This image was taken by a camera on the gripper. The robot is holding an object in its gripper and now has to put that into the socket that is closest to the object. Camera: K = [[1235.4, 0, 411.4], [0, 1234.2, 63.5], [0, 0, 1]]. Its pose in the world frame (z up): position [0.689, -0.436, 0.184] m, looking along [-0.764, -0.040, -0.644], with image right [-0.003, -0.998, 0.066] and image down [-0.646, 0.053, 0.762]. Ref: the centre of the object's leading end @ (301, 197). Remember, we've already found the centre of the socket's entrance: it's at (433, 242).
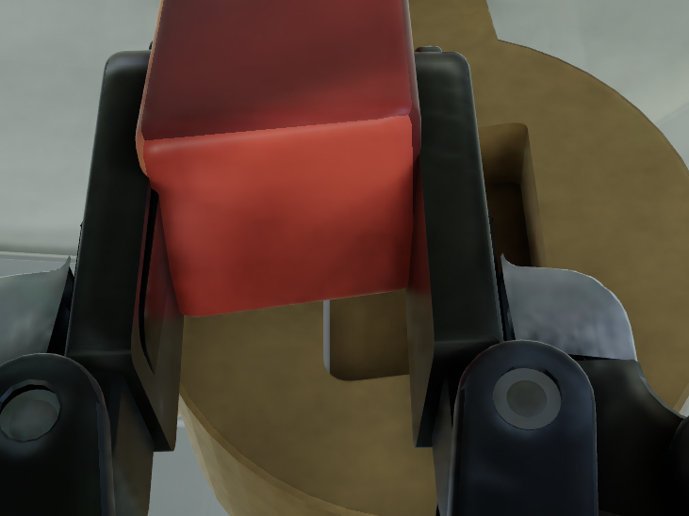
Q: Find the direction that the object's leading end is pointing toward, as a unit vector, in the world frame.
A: [-0.98, -0.01, 0.19]

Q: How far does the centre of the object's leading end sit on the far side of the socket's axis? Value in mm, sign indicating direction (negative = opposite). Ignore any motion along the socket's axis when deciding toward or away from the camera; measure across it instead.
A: -13.9

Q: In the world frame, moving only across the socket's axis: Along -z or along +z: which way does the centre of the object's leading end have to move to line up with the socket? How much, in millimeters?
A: -z, 13.8 mm

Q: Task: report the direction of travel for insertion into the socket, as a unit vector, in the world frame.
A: [-1.00, 0.00, 0.00]

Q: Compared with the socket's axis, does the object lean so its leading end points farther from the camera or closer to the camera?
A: closer

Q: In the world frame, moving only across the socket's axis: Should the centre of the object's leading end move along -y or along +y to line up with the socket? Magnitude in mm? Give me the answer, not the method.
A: -y, 17.3 mm

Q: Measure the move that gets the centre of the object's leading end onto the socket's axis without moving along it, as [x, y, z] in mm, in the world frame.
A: [0.0, -17.3, -13.8]
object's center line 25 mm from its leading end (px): (283, 33)
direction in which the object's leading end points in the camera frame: [0.02, 0.78, 0.63]
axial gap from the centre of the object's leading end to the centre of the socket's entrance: 33.9 mm
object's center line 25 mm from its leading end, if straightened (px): (284, 64)
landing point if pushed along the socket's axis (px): (318, 332)
